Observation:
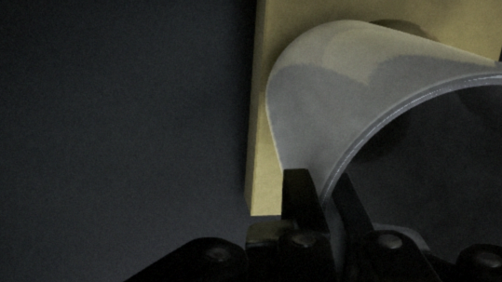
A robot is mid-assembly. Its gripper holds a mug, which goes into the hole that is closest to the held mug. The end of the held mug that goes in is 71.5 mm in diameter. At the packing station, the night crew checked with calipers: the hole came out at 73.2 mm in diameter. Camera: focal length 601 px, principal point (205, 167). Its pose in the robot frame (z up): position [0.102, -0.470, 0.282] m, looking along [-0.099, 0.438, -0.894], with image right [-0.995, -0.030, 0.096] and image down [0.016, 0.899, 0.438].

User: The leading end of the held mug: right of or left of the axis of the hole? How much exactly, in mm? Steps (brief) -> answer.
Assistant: Leading end at (338, 94), hole at (378, 96)
Gap along the axis ≈ 4.8 mm
Pushed straight in, it lands at (335, 91)
Its miss has a component of 43.4 px left
Scale that way ≈ 2.07 px/mm
Offset = 43.4 / 2.07 = 21.0 mm
=> Left, 21.0 mm

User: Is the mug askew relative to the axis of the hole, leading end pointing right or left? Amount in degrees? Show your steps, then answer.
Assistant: Leading end at (338, 94)
50 mm back along its center line: (372, 131)
If it were straight, that would be at (376, 137)
The difference has a component of 4.7 px left
At about 2.53 px/mm, that's 4.7 / 2.53 = 1.9 mm
Its rear end leans asin(1.9 / 50) = 2° that way, so its leading end points right
=> Right, 2 deg

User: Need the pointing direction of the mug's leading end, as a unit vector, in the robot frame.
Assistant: [-0.04, 0.05, -1.00]

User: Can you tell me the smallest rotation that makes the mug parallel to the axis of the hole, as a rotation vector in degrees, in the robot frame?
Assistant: [-3, -2, 0]

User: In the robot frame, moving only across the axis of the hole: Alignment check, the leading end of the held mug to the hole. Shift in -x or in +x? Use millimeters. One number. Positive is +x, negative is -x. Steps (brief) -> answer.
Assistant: Move right ≈ 20.9 mm, along [-1.00, -0.03, 0.00]
Move down in the image ≈ 3.4 mm, along [-0.03, 1.00, 0.00]
x: 20.9 × -1.0 + 3.4 × -0.03 = -21.0 mm
=> -21.0

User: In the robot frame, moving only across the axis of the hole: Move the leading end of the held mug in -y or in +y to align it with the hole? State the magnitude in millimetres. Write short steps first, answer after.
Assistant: Move right ≈ 20.9 mm, along [-1.00, -0.03, 0.00]
Move down in the image ≈ 3.4 mm, along [-0.03, 1.00, 0.00]
y: 20.9 × -0.03 + 3.4 × 1.0 = 2.8 mm
=> +y, 2.8 mm

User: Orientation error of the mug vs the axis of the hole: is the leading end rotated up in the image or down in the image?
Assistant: Down

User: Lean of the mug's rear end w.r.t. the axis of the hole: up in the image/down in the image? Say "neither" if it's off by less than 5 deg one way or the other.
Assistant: neither

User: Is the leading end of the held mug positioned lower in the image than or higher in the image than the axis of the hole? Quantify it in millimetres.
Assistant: Higher, 3.4 mm

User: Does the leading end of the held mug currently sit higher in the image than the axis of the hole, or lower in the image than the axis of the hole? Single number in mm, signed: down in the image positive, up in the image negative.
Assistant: -3.4

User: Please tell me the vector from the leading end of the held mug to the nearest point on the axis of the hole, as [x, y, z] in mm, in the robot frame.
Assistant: [-21.0, 2.8, 0.0]

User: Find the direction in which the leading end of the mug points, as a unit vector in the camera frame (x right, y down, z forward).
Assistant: [-0.06, -0.39, 0.92]
